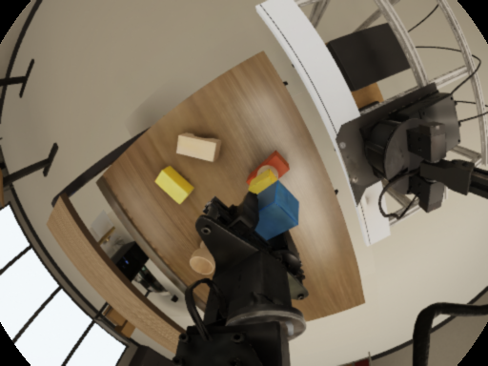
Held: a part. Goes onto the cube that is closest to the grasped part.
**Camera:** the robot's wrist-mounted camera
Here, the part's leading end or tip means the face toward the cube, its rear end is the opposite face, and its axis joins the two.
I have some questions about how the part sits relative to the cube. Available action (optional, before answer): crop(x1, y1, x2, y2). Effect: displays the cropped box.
crop(210, 150, 320, 260)
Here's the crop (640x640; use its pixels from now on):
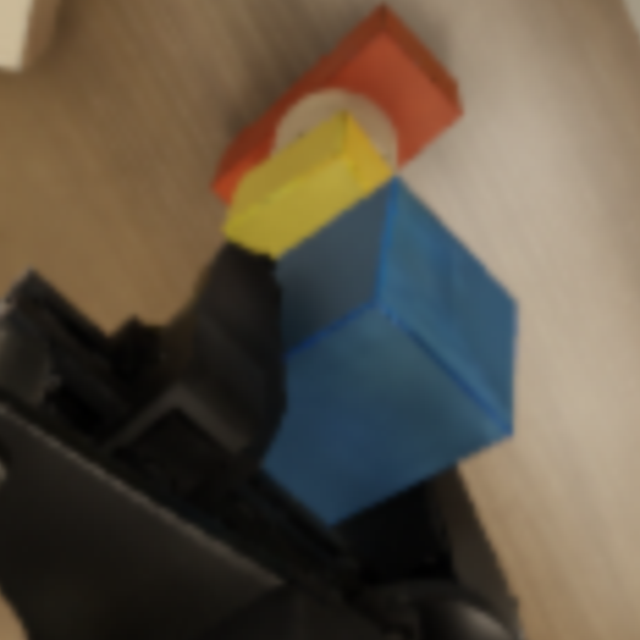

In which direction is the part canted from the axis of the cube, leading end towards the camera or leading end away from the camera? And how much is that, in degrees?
12° towards

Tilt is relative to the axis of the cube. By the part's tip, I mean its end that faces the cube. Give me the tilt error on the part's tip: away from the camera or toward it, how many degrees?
Toward the camera, 12°

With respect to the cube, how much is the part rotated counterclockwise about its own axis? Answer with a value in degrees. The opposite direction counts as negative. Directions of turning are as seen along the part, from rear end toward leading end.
+6

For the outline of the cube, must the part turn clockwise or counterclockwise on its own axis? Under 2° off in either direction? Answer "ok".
clockwise
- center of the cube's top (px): (321, 247)
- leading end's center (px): (315, 330)
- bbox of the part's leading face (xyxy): [132, 172, 519, 455]
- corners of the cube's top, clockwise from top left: (217, 230), (339, 149), (425, 264), (304, 339)
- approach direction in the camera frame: [0.16, -0.36, 0.92]
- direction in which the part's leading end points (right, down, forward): [0.24, -0.53, 0.81]

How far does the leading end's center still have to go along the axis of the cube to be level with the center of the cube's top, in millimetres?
Unclear from this far: about 23 to 46 mm. A closer look would settle it.
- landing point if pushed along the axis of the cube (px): (328, 236)
